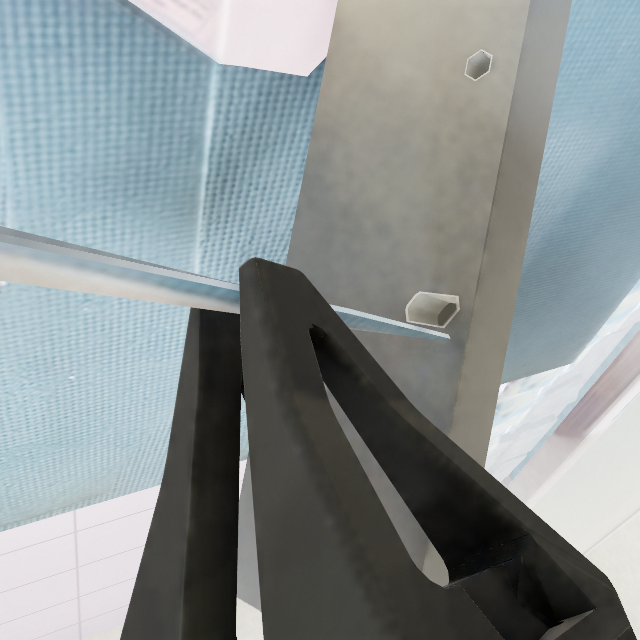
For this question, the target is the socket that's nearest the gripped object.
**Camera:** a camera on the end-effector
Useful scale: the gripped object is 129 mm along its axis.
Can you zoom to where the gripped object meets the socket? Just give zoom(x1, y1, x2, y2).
zoom(330, 250, 540, 460)
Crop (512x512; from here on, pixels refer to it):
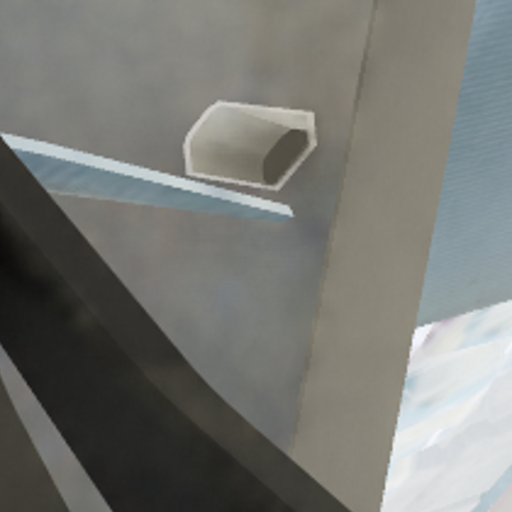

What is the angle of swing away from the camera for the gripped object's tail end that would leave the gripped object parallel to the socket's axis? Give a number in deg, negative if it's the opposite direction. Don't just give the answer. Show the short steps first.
Leading end at (256, 209)
30 mm back along its center line: (112, 181)
If it were straight, that would be at (89, 167)
The difference has a component of 24.3 px toward the camera
At about 8.34 px/mm, that's 24.3 / 8.34 = 2.9 mm
Its tail end leans asin(2.9 / 30) = 6° that way, so its leading end points away from the camera
Final answer: +6

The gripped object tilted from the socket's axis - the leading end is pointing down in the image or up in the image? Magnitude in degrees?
Up, 1 deg

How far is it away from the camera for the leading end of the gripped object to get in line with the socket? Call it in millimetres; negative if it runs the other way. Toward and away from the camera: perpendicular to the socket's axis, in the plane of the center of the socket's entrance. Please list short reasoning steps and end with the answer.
Leading end at (256, 209), socket at (247, 145)
Gap along the axis ≈ 5.5 mm
Pushed straight in, it lands at (282, 215)
Its miss has a component of 52.3 px toward the camera
Scale that way ≈ 7.62 px/mm
Offset = 52.3 / 7.62 = 6.9 mm
Final answer: +6.9
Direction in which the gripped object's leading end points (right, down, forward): [0.58, 0.11, 0.80]
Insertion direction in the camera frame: [0.65, 0.15, 0.74]
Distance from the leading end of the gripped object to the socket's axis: 9.5 mm
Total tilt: 6 deg
